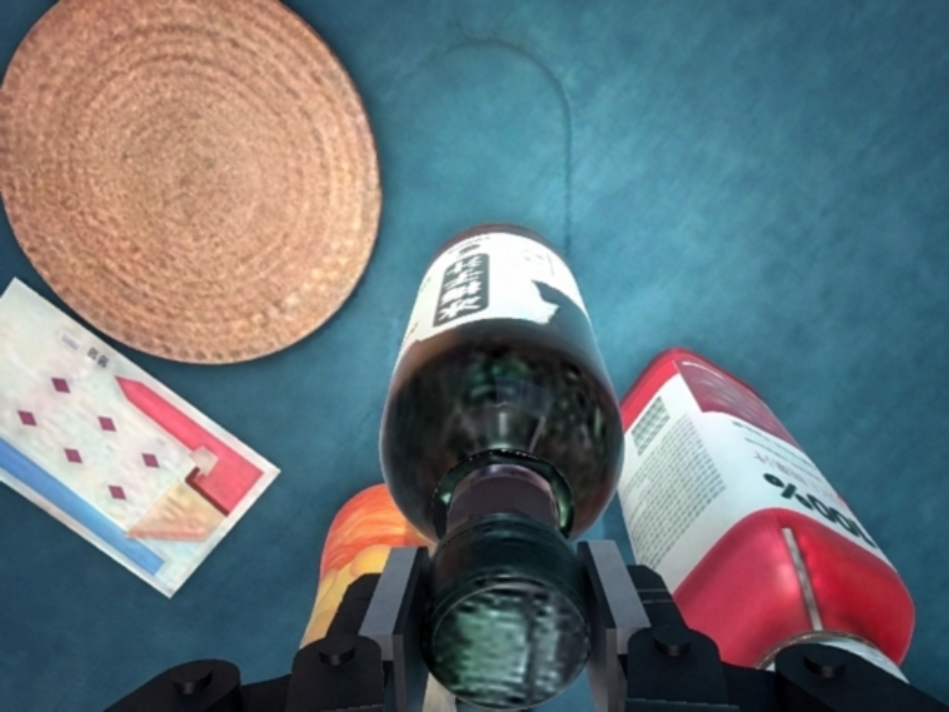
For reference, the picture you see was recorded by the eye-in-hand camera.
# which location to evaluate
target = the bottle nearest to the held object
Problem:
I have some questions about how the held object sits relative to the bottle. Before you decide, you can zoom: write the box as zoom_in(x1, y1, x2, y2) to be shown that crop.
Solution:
zoom_in(370, 410, 660, 700)
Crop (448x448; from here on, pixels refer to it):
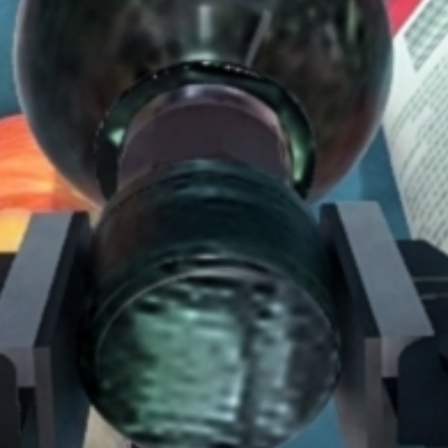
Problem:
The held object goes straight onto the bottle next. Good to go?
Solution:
No. Shift the held object 3.2 mm farther from the camera. Then guide it straight on.
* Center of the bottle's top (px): (206, 230)
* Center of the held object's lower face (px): (205, 261)
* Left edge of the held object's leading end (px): (85, 264)
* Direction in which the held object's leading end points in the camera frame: [0.01, -0.35, 0.94]
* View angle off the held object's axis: 36.3°
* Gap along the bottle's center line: 11.0 mm
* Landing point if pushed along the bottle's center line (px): (204, 209)
